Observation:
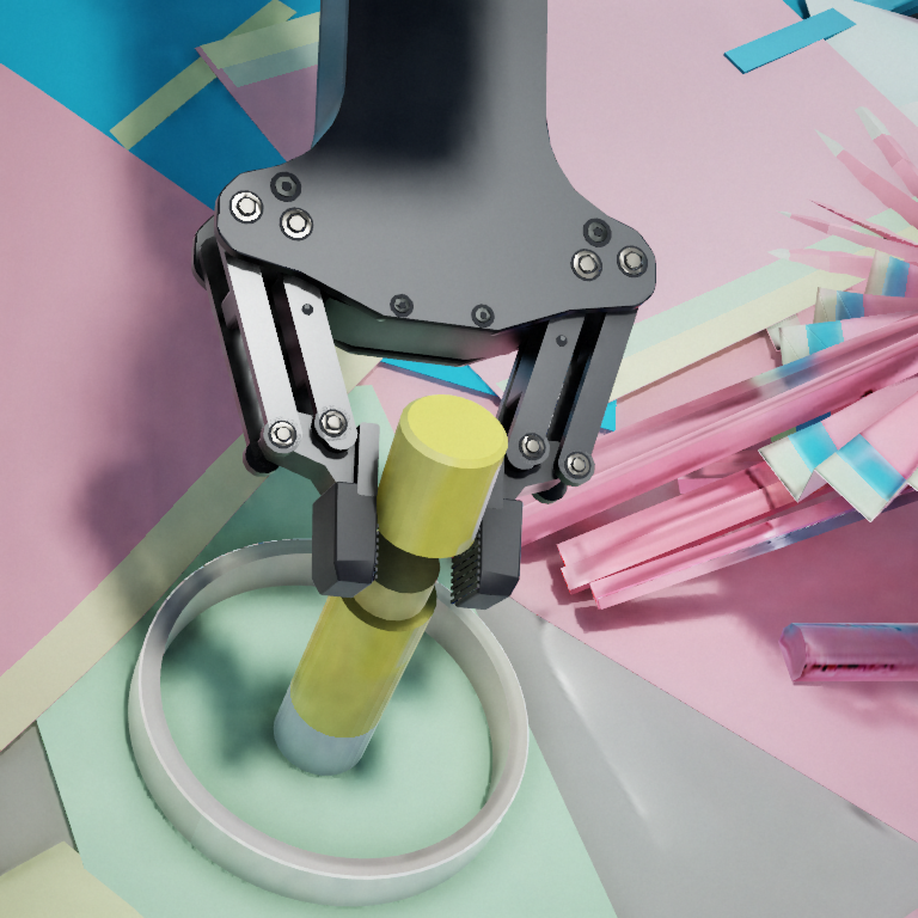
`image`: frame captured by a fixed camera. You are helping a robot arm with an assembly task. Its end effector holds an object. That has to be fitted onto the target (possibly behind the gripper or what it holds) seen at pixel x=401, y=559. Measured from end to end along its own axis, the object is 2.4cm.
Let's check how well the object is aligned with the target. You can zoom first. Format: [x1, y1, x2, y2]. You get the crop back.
[310, 380, 620, 690]
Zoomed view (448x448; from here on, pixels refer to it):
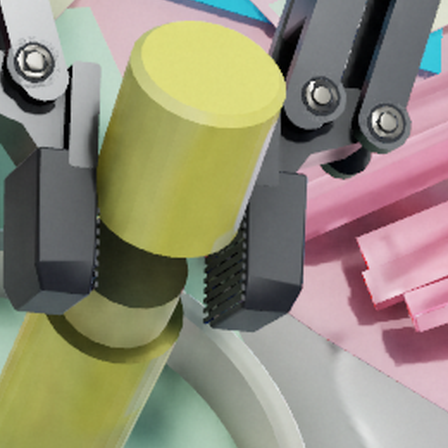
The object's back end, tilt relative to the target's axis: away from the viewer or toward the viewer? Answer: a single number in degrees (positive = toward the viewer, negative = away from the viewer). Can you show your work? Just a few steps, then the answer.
If it were straight, the object would be seen about 42° from end-on
It's seen about 50° from end-on
Its back end leans 50 - 42 = 8° away from the viewer, so its lower end points toward the viewer
=> -8
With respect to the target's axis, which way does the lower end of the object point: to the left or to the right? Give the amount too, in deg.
5° right
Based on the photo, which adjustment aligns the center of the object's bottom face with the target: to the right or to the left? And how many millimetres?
0.9 mm left
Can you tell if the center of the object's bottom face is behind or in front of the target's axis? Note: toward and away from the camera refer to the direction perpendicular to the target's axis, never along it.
in front
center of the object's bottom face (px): x=165, y=203
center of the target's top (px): x=131, y=260
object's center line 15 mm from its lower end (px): x=193, y=119
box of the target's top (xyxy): [75, 213, 187, 308]
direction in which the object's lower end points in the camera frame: [-0.25, 0.75, 0.62]
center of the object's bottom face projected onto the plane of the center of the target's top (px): x=132, y=273
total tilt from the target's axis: 10°
